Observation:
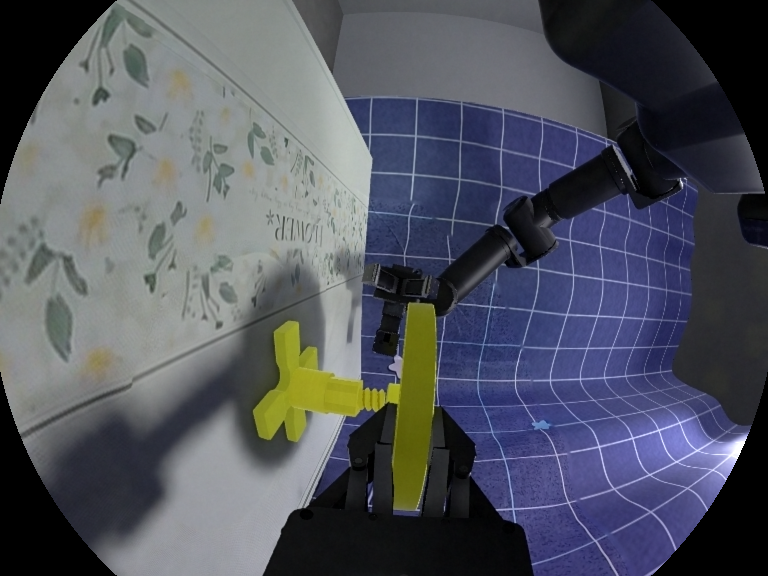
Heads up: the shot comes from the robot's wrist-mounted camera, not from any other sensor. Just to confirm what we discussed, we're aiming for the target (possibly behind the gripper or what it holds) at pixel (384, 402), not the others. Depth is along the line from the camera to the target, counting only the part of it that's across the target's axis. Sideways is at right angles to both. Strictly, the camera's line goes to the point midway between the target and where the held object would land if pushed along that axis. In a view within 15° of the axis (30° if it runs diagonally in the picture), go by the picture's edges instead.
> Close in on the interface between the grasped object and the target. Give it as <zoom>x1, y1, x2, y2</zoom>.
<zoom>360, 350, 460, 450</zoom>
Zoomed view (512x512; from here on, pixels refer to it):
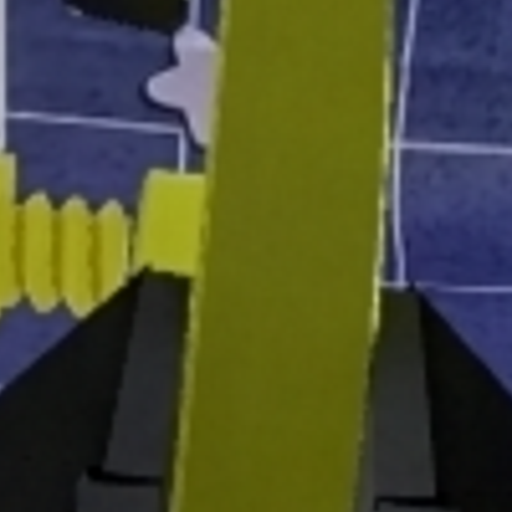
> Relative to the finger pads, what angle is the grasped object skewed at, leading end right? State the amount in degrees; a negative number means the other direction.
-90
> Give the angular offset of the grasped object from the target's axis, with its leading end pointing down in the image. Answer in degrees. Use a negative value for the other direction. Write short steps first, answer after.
Leading end at (137, 279)
30 mm back along its center line: (302, 293)
If it were straight, that would be at (302, 295)
The difference has a component of 2.2 px up in the image
At about 5.37 px/mm, that's 2.2 / 5.37 = 0.4 mm
Its tail end leans asin(0.4 / 30) = 1° that way, so its leading end points down in the image
Final answer: 1
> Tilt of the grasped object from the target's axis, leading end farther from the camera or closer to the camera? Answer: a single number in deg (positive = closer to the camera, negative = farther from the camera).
-2
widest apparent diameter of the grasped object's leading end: 220 px
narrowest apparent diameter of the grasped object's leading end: 15 px
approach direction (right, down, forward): [-0.99, -0.09, 0.09]
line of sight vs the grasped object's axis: 86°
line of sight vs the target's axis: 87°
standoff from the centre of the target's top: 2.8 mm
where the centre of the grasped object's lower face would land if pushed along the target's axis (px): (122, 278)
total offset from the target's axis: 1.8 mm
